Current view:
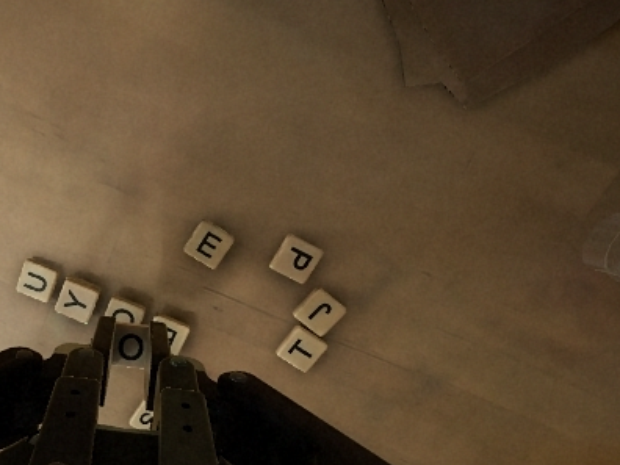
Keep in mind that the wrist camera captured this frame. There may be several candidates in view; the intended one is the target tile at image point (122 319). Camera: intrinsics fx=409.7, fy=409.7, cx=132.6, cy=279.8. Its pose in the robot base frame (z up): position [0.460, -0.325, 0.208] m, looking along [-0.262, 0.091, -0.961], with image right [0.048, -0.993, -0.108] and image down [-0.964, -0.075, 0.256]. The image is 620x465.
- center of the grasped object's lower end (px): (130, 344)
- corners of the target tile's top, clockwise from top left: (111, 296), (146, 310), (132, 342), (99, 328)
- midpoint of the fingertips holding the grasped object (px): (131, 341)
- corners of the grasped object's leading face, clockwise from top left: (111, 320), (154, 325), (149, 367), (107, 362)
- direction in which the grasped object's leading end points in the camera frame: [0.05, -0.11, 0.99]
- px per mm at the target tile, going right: 1.9
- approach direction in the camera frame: [0.11, -0.26, 0.96]
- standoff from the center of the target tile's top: 3.1 cm
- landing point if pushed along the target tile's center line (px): (137, 319)

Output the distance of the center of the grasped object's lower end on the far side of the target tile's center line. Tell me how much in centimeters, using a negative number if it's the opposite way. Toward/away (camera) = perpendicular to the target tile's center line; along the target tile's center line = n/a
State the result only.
-0.3

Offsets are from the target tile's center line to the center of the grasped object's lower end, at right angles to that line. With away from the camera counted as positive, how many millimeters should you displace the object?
3 mm

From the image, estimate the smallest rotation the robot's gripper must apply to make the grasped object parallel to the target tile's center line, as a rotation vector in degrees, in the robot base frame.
[-3, -9, 0]

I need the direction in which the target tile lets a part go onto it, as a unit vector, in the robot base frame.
[0.00, 0.00, -1.00]

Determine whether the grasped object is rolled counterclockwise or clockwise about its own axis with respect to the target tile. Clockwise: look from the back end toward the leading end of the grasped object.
counterclockwise

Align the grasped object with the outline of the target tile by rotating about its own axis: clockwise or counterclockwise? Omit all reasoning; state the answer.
clockwise
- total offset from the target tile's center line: 0.8 cm
